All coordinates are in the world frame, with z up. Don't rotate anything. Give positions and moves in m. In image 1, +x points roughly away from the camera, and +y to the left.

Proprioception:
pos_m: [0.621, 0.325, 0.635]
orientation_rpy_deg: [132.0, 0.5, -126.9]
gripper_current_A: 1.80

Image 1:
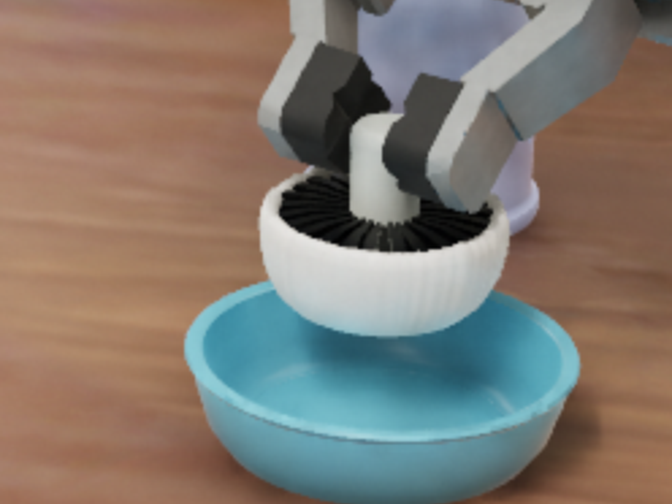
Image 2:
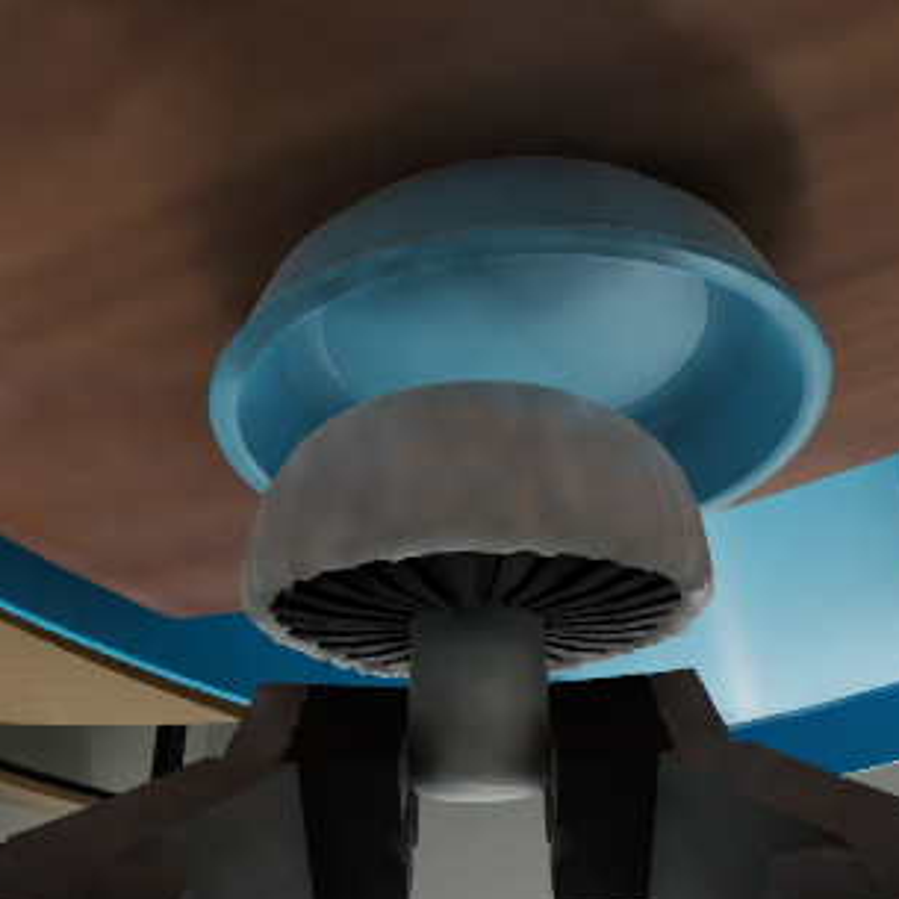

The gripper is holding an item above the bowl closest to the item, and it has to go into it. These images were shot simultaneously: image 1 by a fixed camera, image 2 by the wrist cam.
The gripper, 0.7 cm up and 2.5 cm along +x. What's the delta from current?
[0.025, 0.000, 0.007]

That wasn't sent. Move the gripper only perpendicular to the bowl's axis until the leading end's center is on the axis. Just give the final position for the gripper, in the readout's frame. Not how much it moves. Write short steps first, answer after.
Now at [0.621, 0.325, 0.635]
Move by [-0.009, 0.000, 0.000]
x: 0.621 - 0.009 = 0.612
y: 0.325 + 0.000 = 0.325
z: 0.635 + 0.000 = 0.635
So: [0.612, 0.325, 0.635]
